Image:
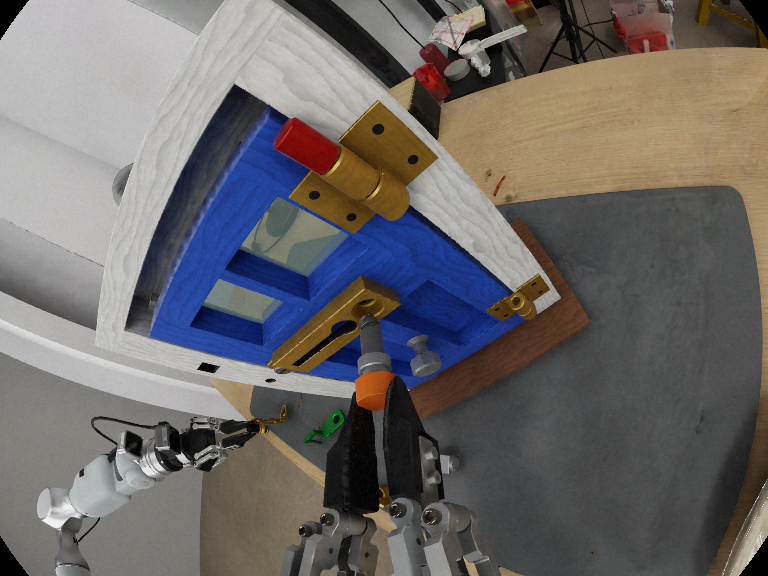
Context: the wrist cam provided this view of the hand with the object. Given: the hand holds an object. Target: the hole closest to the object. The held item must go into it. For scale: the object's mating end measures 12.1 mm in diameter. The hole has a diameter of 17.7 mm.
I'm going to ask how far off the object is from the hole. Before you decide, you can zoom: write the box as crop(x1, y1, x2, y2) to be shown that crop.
crop(320, 280, 430, 390)
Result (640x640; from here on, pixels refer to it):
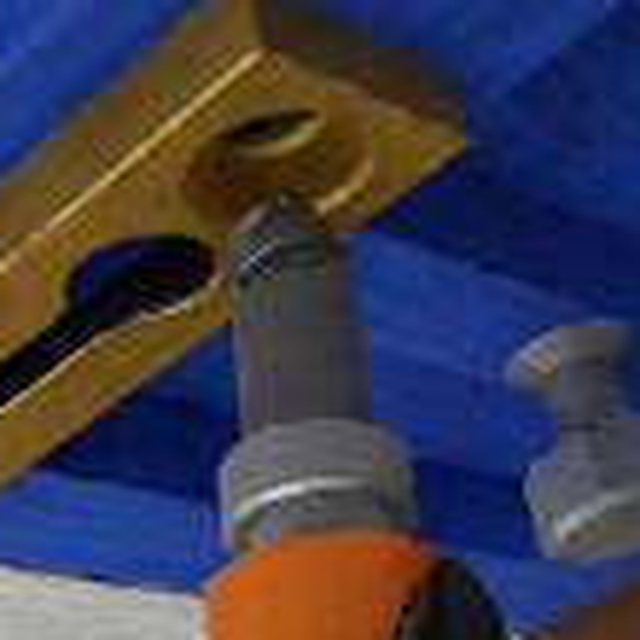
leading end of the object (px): (283, 192)
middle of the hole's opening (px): (279, 169)
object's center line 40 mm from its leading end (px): (324, 552)
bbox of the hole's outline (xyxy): [189, 113, 367, 221]
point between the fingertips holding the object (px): (347, 607)
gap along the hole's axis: 1.5 mm
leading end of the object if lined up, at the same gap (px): (282, 181)
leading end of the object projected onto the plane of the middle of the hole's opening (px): (280, 179)
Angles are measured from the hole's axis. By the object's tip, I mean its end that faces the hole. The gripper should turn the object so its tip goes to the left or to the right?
So the tip goes to the left.
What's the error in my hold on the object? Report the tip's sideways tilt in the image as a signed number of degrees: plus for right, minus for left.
7°
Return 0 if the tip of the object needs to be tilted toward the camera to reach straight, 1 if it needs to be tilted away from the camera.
0
